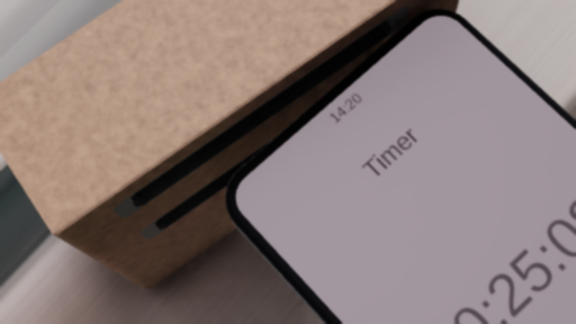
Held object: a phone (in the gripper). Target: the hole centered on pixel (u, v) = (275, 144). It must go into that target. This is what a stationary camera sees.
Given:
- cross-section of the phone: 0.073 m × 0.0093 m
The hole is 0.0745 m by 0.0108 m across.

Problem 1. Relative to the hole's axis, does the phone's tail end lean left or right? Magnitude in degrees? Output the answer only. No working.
Right, 7 deg
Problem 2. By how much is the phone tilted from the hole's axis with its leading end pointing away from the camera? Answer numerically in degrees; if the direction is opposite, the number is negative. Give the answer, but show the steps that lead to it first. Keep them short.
If it were straight, the phone would be seen about 74° from end-on
It's seen about 74° from end-on
Its tail end leans 74 - 74 = 0°
So: 0
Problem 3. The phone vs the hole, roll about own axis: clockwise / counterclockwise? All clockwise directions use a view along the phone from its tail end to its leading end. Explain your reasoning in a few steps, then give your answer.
Across its leading end, its midline runs from (223, 187) to (426, 11)
Matched to the hole, that would run from (224, 188) to (426, 9)
So it's rolled about 2° clockwise
So: Clockwise
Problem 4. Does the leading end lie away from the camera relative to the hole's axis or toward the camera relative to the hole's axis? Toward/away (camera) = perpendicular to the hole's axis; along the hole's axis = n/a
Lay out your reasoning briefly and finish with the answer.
Leading end at (327, 97), hole at (275, 144)
Gap along the axis ≈ 4.8 mm
Pushed straight in, it lands at (315, 81)
Its miss has a component of 25.9 px toward the camera
Scale that way ≈ 1.15 px/mm
Offset = 25.9 / 1.15 = 22.5 mm
So: Toward
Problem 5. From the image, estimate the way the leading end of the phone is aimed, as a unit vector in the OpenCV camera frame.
[-0.67, -0.70, 0.26]
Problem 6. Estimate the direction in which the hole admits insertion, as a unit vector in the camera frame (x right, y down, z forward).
[-0.58, -0.78, 0.25]
